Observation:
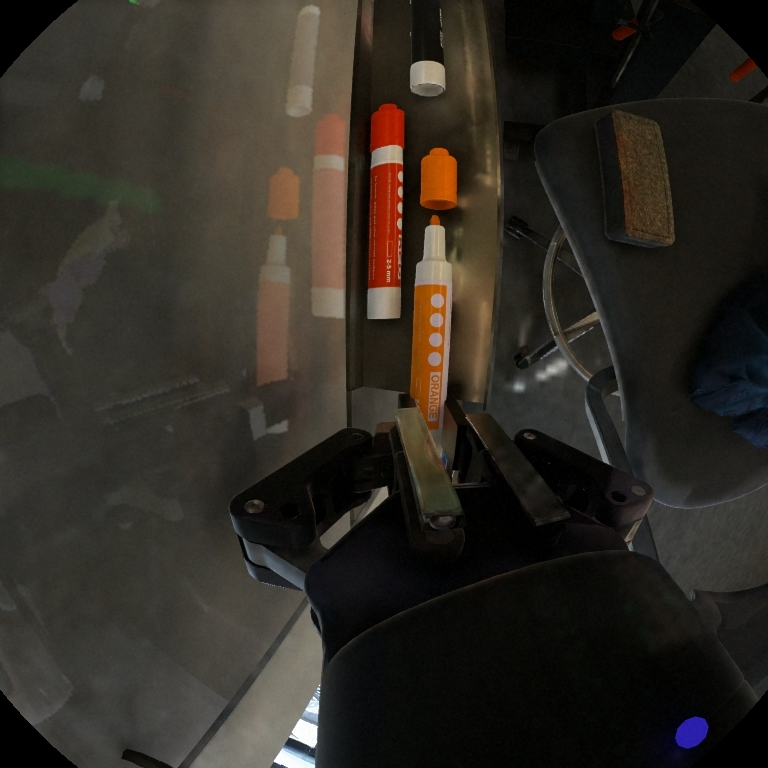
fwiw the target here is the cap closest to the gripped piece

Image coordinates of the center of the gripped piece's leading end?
(435,215)

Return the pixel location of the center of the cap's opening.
(438,204)

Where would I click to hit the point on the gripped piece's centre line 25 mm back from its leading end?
(435,264)

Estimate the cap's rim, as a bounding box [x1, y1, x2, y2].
[424, 200, 452, 208]

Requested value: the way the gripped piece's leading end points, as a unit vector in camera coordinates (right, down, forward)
[0.03, -0.99, -0.12]

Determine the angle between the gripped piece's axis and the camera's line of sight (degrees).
68.0

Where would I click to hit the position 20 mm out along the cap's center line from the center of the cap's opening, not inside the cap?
(438,242)

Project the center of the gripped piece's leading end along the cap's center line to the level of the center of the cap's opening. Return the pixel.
(435,202)

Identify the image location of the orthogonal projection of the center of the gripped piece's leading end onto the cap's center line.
(438,218)

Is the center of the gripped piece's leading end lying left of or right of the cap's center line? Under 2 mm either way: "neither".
neither

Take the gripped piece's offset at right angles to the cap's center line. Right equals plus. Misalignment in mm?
-1.6 mm

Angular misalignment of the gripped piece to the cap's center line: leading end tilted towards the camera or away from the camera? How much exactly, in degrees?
6.0° away

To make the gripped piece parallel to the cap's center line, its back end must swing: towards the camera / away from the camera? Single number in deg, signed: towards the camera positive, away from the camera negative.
-6.0

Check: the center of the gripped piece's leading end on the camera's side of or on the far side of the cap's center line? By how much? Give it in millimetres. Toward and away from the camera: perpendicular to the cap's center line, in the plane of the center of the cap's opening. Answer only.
4.3 mm to the camera's side

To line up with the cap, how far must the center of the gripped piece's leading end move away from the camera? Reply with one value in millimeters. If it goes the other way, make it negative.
+4.3
